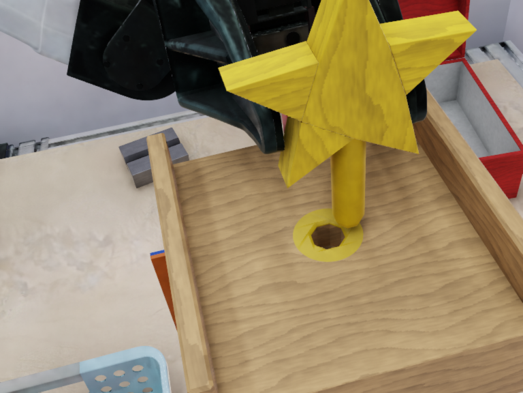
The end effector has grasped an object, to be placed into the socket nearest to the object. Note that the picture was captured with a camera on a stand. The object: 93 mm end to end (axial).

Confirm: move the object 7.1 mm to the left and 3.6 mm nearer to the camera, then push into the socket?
Yes. It's already straight, so go ahead.

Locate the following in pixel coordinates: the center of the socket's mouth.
(327,234)

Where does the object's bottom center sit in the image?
(348,219)

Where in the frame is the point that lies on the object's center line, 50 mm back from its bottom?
(347,102)

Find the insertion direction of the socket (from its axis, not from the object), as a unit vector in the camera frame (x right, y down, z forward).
[0.10, 0.70, 0.71]

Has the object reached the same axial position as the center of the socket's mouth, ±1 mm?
no

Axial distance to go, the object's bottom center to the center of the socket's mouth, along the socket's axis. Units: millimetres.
3.4 mm

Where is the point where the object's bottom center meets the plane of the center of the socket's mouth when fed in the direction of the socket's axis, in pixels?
(348,225)
